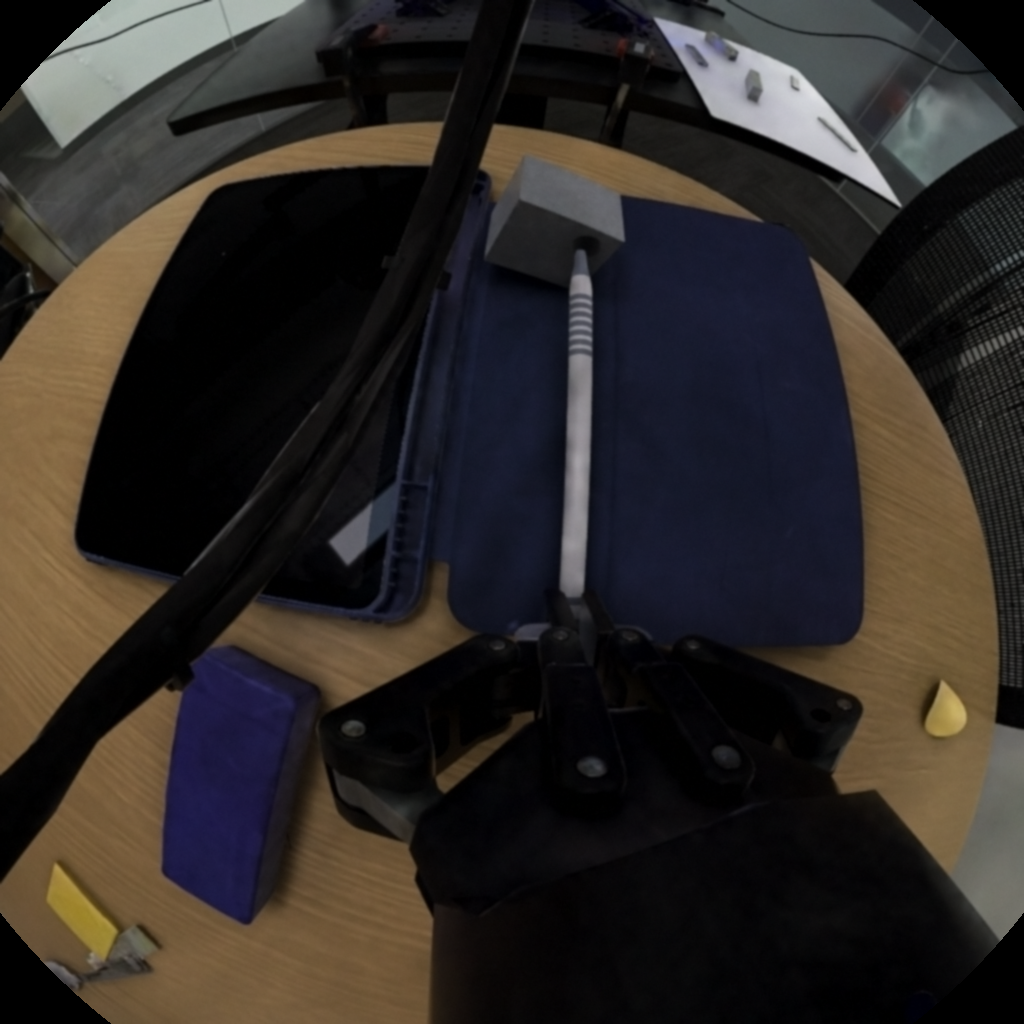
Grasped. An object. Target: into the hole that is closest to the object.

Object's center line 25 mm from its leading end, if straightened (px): (580, 294)
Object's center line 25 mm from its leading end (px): (580, 300)
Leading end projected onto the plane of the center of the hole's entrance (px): (580, 239)
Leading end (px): (580, 250)
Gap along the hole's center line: 7.6 mm
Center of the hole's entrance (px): (586, 246)
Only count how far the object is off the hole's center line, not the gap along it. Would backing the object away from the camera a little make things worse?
No
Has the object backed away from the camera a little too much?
No
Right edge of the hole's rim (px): (602, 246)
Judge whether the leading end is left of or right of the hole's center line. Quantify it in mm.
2.6 mm left
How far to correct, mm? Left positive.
-2.6 mm
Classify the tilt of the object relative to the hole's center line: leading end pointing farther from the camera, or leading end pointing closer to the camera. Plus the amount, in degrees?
11° closer
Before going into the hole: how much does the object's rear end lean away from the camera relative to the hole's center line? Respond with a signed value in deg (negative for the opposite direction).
11
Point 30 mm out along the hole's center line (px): (586, 296)
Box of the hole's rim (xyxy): [570, 235, 602, 256]
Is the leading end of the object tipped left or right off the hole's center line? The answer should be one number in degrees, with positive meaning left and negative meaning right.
0
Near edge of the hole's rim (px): (586, 235)
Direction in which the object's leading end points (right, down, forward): [0.05, -1.00, 0.02]
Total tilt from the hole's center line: 11°
